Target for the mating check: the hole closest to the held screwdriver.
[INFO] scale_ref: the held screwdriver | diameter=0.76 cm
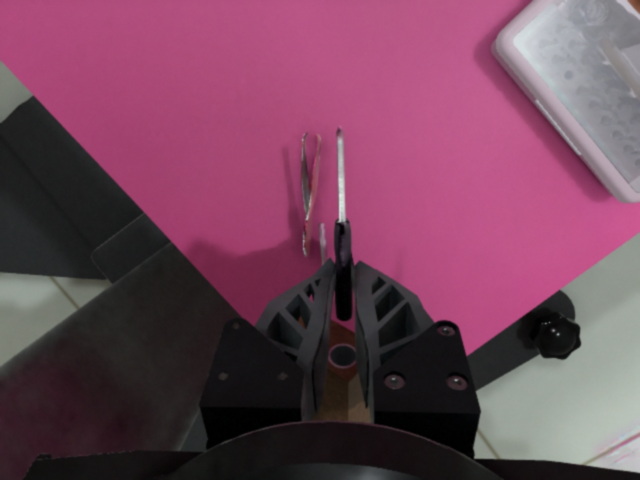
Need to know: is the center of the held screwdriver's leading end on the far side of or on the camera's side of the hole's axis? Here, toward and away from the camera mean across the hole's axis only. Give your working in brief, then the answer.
Leading end at x=344, y=316, hole at x=343, y=355
Gap along the axis ≈ 23.2 mm
Pushed straight in, it lands at x=344, y=352
Its miss has a component of 2.7 px away from the camera
Scale that way ≈ 1.71 px/mm
Offset = 2.7 / 1.71 = 1.6 mm
=> Far side
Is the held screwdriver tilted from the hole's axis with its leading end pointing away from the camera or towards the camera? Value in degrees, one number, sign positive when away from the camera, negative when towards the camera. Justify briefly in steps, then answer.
Leading end at x=344, y=316
50 mm back along its center line: x=341, y=213
If it were straight, that would be at x=343, y=220
The difference has a component of 6.7 px away from the camera
At about 1.49 px/mm, that's 6.7 / 1.49 = 4.5 mm
Its tail end leans asin(4.5 / 50) = 5° that way, so its leading end points towards the camera
=> -5
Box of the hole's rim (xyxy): [330, 345, 356, 366]
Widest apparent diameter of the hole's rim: 26 px
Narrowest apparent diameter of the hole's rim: 20 px
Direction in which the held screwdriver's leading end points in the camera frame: [0.05, 0.85, 0.52]
